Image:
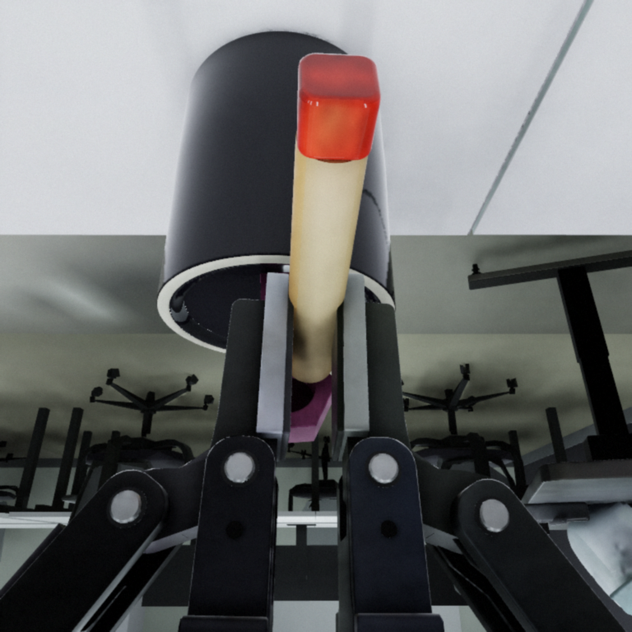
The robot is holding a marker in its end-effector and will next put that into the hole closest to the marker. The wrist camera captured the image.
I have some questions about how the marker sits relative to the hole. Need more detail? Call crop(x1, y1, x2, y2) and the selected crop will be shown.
crop(200, 260, 390, 450)
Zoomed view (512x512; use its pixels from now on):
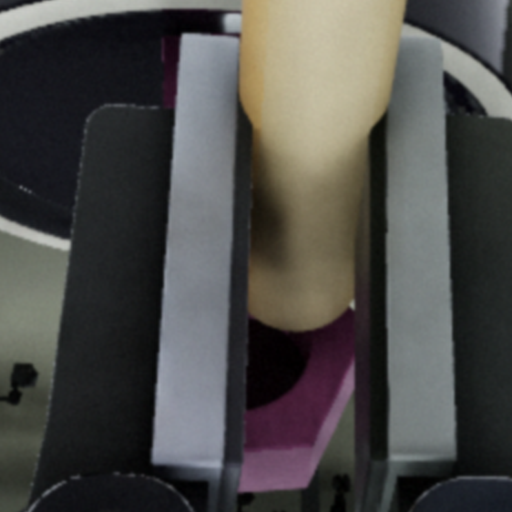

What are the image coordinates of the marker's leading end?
(295, 271)

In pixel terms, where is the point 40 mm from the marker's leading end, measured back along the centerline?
(319, 41)

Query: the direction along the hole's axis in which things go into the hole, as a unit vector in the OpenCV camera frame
[-0.03, 0.43, 0.90]

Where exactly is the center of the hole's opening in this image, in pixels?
(238, 337)

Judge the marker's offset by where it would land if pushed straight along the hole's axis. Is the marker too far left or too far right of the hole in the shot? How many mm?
Right, 6 mm

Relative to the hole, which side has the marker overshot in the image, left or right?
Right

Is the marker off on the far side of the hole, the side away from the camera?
Yes

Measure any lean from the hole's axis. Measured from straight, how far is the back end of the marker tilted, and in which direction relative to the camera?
5°, away from the camera

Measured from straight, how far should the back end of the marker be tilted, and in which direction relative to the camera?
5°, toward the camera

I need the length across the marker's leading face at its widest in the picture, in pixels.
129 px

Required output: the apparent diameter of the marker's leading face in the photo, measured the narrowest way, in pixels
116 px

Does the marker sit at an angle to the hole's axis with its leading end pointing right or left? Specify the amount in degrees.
Left, 2°

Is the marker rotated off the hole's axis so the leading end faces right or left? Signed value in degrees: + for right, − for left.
-2

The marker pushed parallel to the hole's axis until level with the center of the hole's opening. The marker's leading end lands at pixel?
(295, 275)

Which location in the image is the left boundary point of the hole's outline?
(163, 337)
